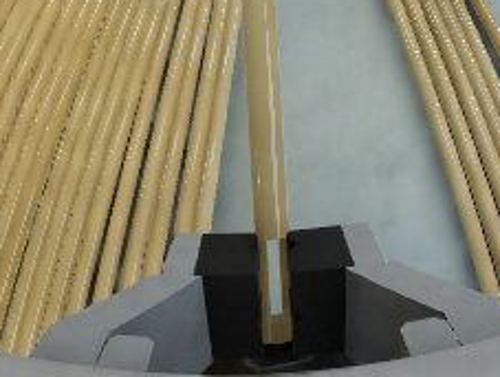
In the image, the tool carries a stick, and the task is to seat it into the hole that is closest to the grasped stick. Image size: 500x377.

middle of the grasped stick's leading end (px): [277, 339]
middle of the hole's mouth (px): [279, 350]
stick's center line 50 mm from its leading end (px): [262, 77]
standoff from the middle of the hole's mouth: 4.1 mm
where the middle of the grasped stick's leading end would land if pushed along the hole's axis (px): [280, 355]

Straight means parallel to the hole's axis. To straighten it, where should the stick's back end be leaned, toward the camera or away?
It should be leaned toward the camera.

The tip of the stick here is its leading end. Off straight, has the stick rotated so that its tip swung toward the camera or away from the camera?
Toward the camera

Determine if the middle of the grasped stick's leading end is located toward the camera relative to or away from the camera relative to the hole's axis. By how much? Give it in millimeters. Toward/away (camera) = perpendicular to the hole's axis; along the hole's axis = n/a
toward, 1.9 mm

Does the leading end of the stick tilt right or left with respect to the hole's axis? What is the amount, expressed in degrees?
left, 5°
